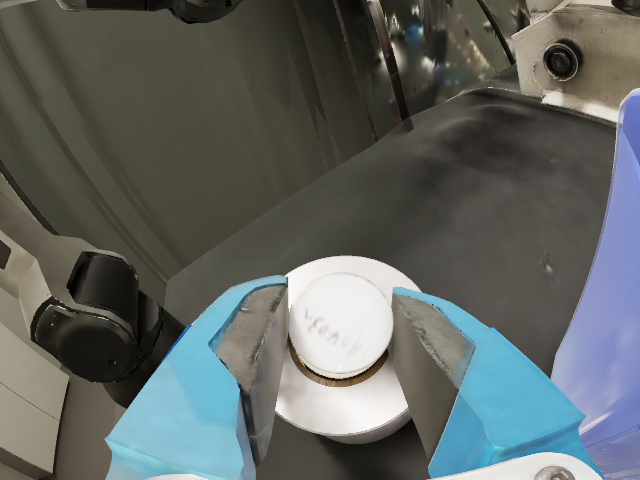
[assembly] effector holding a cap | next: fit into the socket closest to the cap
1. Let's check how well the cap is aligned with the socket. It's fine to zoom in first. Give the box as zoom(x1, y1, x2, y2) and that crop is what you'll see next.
zoom(240, 240, 410, 410)
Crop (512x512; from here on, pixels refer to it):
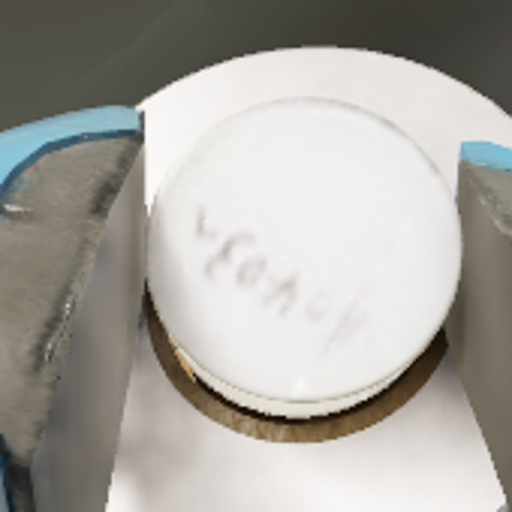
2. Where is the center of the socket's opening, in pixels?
(300, 289)
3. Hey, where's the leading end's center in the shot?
(299, 276)
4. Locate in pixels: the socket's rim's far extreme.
(270, 171)
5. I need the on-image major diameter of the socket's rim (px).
277 px
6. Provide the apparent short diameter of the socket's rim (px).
254 px
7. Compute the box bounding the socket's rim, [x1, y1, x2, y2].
[164, 167, 440, 424]
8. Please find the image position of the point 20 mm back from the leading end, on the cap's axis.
(302, 248)
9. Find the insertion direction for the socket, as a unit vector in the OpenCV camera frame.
[0.14, 0.62, 0.77]
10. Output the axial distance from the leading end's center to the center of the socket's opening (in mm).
4.9 mm
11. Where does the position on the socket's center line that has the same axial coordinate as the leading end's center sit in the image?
(297, 277)
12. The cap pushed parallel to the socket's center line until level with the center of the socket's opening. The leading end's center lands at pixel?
(302, 288)
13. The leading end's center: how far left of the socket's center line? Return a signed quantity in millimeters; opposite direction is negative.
-0.3
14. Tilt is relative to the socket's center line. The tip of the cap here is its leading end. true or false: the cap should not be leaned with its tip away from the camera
true
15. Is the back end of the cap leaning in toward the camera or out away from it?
toward
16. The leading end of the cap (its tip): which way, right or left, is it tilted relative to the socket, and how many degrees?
Left, 4°
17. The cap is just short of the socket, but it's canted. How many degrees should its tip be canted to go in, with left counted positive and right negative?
-4°
